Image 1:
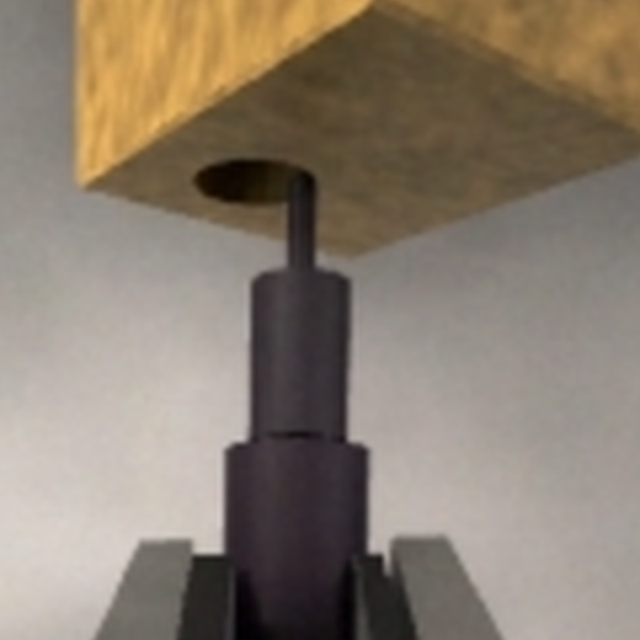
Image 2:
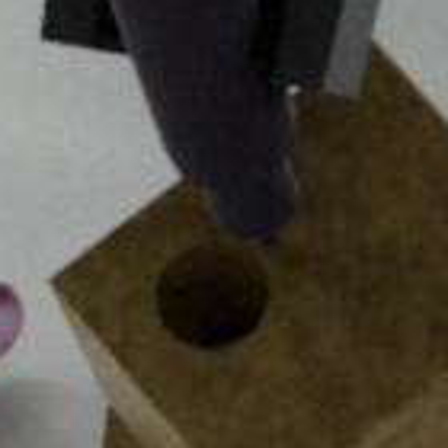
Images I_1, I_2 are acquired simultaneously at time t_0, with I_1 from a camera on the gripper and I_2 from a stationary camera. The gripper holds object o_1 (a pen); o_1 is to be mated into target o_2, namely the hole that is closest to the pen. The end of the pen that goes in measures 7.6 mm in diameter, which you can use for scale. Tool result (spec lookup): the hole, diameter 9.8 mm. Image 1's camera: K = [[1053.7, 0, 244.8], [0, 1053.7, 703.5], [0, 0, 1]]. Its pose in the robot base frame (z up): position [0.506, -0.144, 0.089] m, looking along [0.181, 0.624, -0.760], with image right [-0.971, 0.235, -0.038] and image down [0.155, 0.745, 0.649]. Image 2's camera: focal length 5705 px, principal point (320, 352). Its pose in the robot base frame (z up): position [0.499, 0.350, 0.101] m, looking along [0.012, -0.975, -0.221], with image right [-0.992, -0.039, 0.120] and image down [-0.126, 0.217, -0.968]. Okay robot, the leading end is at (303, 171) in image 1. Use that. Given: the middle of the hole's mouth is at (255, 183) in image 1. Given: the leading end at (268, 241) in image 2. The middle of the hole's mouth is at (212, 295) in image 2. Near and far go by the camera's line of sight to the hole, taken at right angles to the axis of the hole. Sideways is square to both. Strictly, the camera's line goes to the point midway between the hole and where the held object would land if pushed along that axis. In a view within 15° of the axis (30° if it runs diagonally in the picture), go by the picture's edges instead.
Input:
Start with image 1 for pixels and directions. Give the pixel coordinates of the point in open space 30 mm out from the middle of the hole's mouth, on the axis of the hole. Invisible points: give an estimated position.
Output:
(247, 561)

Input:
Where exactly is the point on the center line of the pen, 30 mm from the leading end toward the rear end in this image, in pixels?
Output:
(295, 573)

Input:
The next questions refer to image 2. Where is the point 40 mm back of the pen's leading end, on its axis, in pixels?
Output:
(191, 17)

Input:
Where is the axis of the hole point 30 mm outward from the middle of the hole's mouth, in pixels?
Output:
(147, 143)

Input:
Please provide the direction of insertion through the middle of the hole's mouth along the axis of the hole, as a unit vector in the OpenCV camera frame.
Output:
[0.16, 0.39, 0.91]

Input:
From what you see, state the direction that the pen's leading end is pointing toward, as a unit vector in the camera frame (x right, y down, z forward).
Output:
[0.14, 0.42, 0.90]

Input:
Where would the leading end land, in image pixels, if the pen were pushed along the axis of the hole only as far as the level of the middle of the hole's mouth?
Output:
(270, 246)

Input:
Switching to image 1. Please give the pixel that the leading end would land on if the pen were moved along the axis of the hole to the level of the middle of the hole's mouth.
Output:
(303, 157)

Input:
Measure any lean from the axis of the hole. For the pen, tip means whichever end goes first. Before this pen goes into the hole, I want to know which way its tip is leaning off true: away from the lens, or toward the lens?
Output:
Away from the lens

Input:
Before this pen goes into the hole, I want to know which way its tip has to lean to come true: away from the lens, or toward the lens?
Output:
Toward the lens

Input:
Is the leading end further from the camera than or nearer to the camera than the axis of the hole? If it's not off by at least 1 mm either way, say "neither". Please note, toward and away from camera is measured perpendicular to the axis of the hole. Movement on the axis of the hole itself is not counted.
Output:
nearer

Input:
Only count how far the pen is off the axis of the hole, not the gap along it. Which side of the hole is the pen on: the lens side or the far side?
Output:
the lens side

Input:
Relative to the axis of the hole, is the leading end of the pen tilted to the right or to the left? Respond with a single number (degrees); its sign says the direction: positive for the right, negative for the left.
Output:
-0.4
